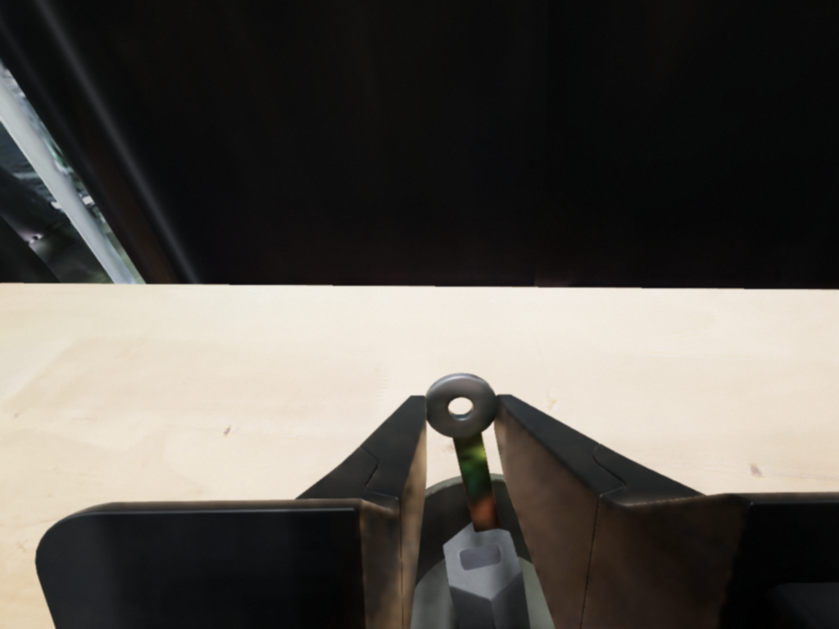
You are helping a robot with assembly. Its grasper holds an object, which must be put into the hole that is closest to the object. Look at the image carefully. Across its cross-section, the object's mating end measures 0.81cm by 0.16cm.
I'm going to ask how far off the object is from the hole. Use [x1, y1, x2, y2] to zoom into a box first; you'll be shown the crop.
[380, 409, 600, 629]
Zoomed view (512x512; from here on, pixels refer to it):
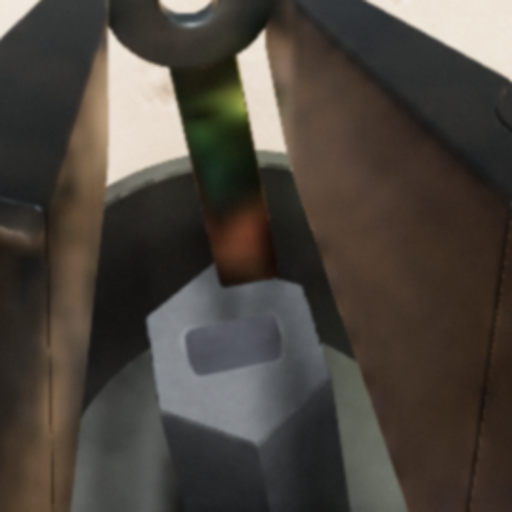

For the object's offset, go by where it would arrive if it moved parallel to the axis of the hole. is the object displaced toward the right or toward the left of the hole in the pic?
toward the right

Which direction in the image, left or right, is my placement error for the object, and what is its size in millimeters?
Right, 3.9 mm

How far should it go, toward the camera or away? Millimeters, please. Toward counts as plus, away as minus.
-4.6 mm

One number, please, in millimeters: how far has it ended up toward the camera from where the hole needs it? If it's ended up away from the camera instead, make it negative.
+4.6 mm

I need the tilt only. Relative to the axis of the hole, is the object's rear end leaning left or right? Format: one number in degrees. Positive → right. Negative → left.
-1

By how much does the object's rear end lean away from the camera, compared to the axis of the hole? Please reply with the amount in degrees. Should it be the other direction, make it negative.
+2

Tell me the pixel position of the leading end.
(250, 281)

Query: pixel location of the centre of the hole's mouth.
(233, 344)

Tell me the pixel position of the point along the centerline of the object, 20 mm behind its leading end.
(224, 166)

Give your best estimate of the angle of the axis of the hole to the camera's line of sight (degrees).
34

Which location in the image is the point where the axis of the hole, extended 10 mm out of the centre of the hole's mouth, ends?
(224, 297)

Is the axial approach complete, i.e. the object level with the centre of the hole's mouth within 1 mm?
No

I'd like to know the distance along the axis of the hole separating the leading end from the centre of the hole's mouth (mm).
18.5

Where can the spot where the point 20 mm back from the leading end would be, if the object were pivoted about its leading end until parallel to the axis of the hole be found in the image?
(229, 171)

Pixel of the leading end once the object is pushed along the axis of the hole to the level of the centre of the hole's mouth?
(266, 370)
